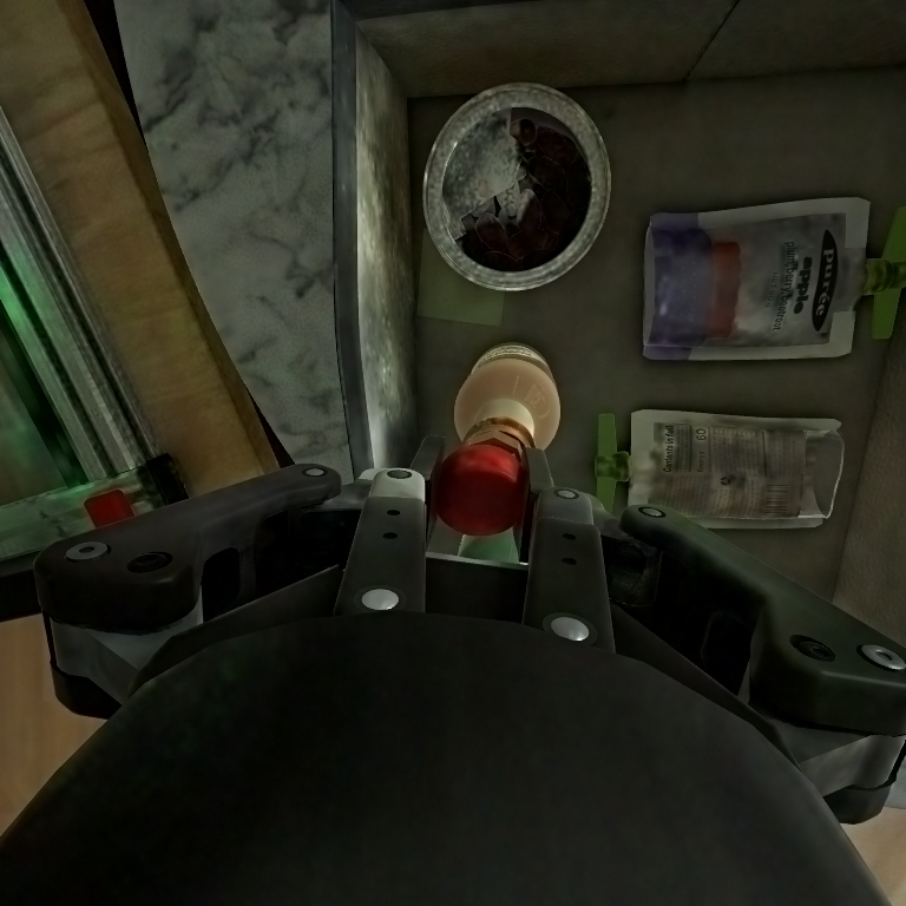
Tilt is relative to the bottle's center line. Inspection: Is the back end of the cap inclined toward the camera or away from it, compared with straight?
The back end is inclined 13° away from the camera.
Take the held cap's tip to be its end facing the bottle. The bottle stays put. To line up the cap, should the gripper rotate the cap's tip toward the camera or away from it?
Rotate the tip 13° away from the camera.
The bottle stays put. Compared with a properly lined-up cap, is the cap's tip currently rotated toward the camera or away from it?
The tip is rotated 13° toward the camera.
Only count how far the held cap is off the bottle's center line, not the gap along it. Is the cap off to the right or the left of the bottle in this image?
The left
